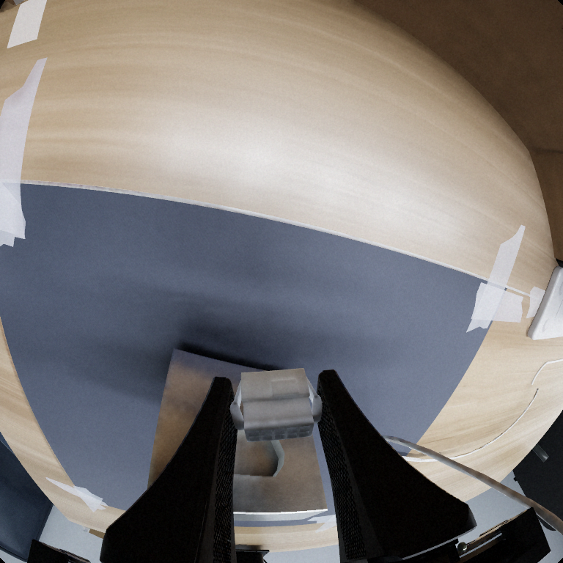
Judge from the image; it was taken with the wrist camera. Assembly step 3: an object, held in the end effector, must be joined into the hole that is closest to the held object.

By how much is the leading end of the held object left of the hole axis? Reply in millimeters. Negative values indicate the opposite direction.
0.0

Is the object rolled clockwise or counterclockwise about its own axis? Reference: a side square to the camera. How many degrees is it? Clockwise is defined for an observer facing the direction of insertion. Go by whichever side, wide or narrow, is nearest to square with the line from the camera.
Counterclockwise, 4°

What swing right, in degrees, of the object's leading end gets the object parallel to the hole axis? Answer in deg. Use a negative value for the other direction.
-24

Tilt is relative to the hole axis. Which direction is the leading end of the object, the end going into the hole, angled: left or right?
right

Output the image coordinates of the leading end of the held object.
(276, 413)

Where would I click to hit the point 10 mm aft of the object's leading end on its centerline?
(275, 398)

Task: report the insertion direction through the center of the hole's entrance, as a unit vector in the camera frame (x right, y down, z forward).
[-0.41, 0.79, 0.46]

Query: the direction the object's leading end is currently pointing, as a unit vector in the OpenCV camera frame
[0.00, 0.85, 0.52]

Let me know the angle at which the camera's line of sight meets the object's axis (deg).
31°

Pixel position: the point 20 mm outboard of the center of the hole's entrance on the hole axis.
(262, 429)

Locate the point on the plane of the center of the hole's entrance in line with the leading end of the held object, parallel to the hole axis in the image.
(246, 446)

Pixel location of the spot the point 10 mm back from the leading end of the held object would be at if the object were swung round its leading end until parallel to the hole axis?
(287, 399)

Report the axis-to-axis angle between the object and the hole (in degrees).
24°
